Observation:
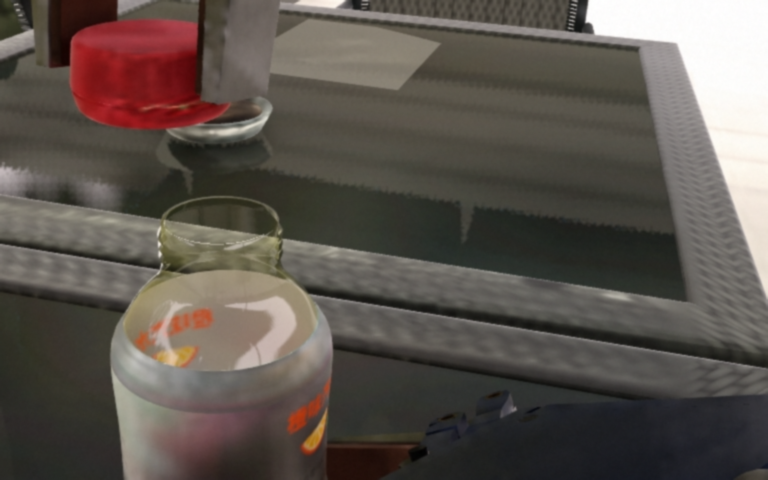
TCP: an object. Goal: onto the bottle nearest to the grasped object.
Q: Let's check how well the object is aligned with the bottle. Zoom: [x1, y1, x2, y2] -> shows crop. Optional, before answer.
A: [0, 0, 370, 370]
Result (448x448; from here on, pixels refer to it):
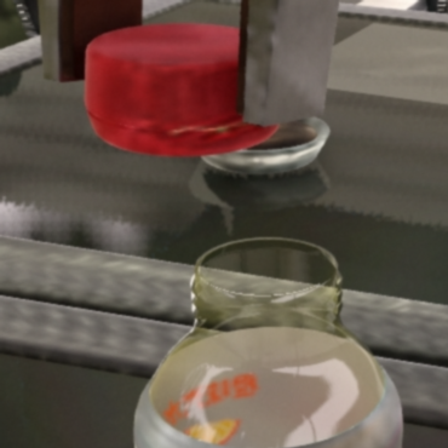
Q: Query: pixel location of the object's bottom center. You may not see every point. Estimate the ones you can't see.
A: (188, 128)
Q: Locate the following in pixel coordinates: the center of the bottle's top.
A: (266, 265)
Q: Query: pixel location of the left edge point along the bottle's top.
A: (193, 268)
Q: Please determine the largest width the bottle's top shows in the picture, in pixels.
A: 144 px
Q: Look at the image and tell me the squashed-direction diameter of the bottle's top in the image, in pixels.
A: 60 px
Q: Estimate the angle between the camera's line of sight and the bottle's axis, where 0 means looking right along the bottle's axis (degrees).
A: 65°
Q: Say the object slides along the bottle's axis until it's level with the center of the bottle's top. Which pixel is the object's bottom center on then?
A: (195, 242)
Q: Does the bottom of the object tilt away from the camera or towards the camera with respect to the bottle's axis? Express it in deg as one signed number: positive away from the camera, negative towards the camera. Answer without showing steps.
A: 0
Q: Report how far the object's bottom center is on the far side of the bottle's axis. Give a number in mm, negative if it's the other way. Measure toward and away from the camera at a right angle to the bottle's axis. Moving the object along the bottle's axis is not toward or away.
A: 13.3
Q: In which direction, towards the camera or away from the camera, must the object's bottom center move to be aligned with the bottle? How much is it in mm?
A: towards, 13.3 mm
